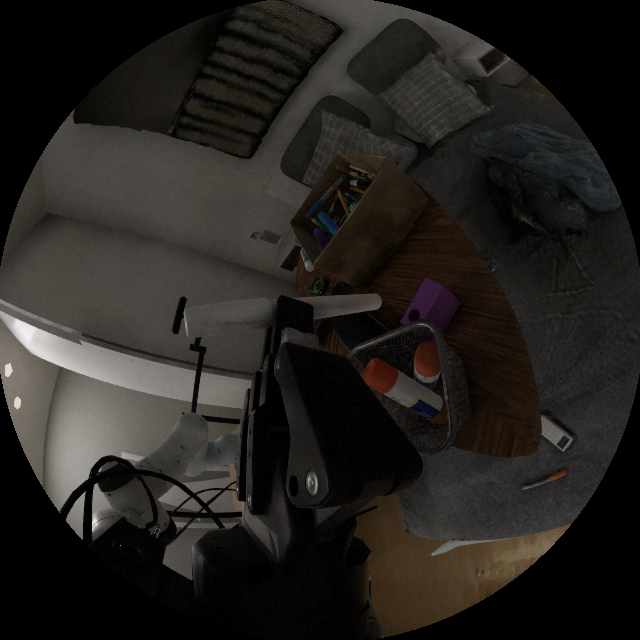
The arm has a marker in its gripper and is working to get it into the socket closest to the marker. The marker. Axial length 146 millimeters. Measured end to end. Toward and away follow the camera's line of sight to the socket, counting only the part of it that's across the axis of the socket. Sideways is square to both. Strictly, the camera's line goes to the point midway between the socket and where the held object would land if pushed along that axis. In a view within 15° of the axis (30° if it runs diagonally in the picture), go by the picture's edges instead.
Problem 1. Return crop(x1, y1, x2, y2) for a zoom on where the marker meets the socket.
crop(340, 230, 450, 340)
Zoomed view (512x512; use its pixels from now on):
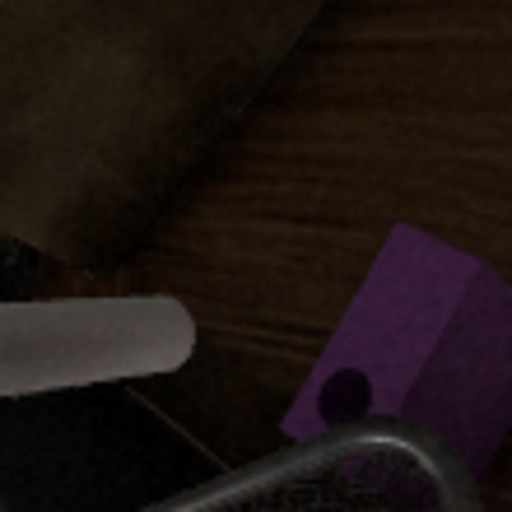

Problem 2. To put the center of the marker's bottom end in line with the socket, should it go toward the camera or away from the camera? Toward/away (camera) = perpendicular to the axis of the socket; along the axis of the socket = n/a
Away

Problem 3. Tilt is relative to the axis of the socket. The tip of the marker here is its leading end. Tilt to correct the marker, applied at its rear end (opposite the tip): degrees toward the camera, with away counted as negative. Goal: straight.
-13°

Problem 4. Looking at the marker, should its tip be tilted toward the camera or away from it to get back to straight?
toward

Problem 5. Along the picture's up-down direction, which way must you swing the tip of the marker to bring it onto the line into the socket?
Downward
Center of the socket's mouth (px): [344, 399]
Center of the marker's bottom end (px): [167, 332]
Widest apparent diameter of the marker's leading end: 75 px
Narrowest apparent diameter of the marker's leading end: 58 px
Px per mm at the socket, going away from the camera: 3.5
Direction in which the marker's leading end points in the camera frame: [0.78, -0.12, 0.61]
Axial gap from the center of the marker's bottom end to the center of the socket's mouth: 65.5 mm
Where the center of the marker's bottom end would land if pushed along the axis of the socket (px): [347, 426]
